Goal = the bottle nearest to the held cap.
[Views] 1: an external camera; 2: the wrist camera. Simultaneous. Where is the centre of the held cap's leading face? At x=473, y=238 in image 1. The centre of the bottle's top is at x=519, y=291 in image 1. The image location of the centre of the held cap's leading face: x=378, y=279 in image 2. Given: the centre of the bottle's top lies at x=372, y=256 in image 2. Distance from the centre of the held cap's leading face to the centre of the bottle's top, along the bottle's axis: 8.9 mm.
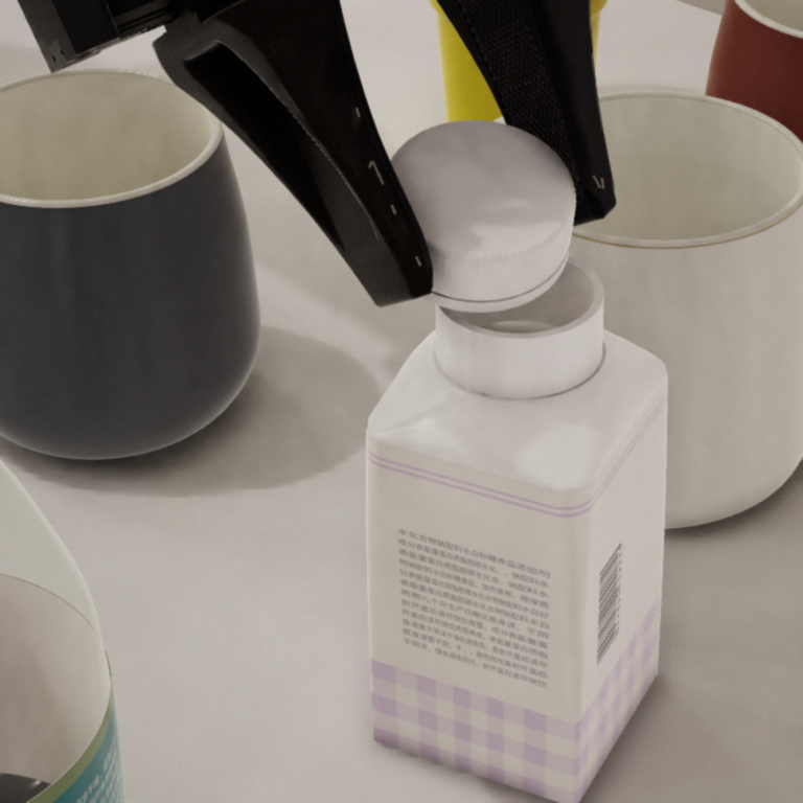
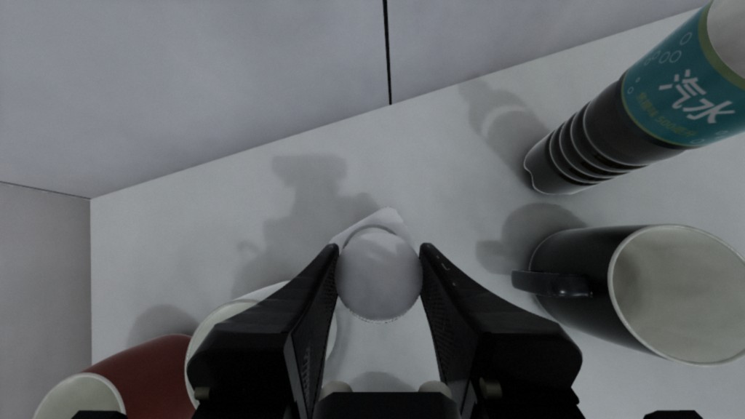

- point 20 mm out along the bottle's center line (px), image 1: x=519, y=212
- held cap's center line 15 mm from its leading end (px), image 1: x=479, y=192
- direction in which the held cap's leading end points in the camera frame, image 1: [-0.06, 0.61, 0.79]
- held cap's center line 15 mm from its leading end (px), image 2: x=378, y=272
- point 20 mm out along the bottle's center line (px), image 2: x=368, y=256
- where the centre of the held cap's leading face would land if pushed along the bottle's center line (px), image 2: x=379, y=277
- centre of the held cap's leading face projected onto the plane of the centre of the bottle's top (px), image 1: x=473, y=273
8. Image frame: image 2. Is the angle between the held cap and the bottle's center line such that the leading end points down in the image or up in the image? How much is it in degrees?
down, 17°
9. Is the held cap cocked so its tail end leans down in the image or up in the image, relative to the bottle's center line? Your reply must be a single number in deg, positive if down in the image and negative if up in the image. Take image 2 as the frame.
-17
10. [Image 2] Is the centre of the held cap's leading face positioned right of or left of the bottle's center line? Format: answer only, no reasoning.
right
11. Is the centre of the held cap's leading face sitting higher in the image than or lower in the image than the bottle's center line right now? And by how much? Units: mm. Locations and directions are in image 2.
lower, 12.0 mm
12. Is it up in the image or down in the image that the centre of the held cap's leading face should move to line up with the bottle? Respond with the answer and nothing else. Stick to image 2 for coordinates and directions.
up
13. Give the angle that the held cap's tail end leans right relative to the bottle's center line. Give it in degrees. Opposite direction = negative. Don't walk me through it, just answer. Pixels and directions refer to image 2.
5
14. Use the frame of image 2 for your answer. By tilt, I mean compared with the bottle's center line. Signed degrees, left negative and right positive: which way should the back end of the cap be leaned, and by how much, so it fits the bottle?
-5°
